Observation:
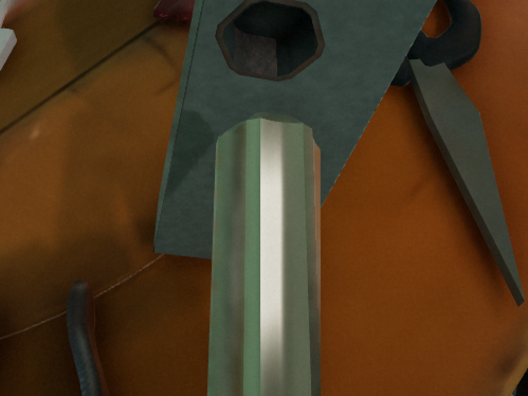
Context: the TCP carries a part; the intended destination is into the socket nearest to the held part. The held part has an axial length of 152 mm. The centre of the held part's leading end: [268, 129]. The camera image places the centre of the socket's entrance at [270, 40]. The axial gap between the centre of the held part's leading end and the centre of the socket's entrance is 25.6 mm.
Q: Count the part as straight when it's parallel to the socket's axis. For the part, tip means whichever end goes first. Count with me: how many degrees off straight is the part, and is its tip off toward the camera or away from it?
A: 10 degrees, toward the camera.
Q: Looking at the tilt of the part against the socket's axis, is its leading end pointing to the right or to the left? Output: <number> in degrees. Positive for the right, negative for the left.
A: 1
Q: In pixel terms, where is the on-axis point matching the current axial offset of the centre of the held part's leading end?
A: [273, 148]
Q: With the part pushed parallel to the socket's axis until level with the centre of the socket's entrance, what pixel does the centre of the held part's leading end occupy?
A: [266, 20]
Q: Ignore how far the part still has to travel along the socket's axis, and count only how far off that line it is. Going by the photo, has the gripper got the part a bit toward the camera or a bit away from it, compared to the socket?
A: A bit toward the camera, 4.6 mm.
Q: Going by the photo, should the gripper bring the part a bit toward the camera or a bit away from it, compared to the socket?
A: A bit away from the camera, 4.6 mm.
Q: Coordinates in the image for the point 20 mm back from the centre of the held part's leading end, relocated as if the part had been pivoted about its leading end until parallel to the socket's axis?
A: [271, 240]
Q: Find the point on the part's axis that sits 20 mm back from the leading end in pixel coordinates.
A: [269, 251]
